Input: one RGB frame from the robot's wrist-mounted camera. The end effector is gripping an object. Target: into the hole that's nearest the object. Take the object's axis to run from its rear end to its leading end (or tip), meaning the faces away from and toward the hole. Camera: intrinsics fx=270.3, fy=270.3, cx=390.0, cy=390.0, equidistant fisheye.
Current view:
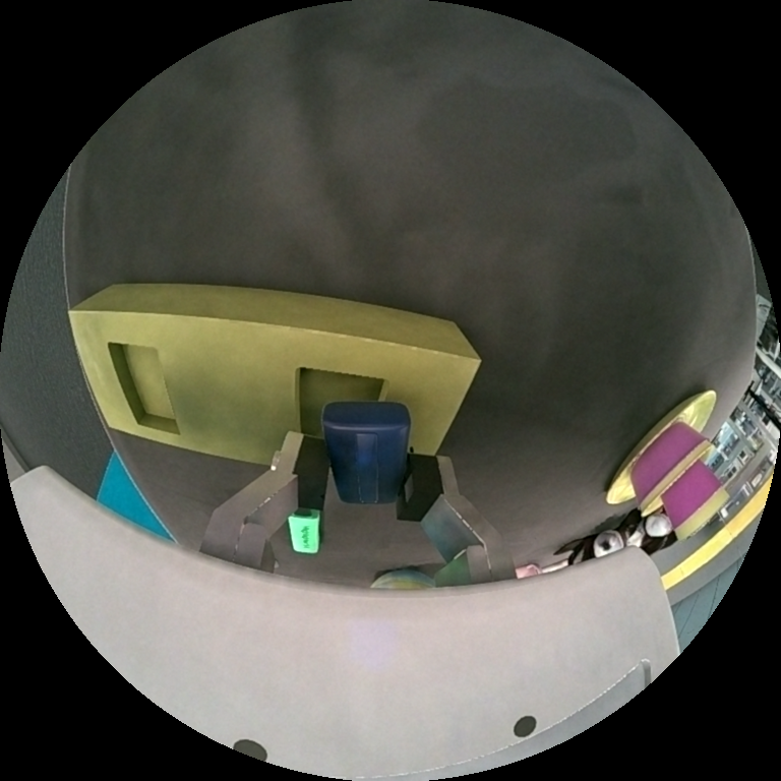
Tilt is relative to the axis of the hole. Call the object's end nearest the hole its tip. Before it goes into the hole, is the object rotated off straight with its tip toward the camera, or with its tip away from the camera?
It's rotated with its tip away from the camera.

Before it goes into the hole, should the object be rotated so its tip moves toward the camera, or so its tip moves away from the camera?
It should be rotated so its tip moves toward the camera.

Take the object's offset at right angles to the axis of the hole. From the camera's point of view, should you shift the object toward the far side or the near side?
The near side

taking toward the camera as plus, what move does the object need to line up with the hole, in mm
+3.7 mm

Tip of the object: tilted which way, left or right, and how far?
4° to the right

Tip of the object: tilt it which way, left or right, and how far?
4° to the left

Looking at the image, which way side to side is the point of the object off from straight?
Right

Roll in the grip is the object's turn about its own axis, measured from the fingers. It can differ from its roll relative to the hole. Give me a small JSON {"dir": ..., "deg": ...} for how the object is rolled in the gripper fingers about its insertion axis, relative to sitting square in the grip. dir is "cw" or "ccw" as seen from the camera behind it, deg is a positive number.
{"dir": "ccw", "deg": 13}

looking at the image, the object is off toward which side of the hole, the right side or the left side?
the right side

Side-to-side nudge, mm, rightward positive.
-10.9 mm

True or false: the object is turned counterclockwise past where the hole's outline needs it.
True
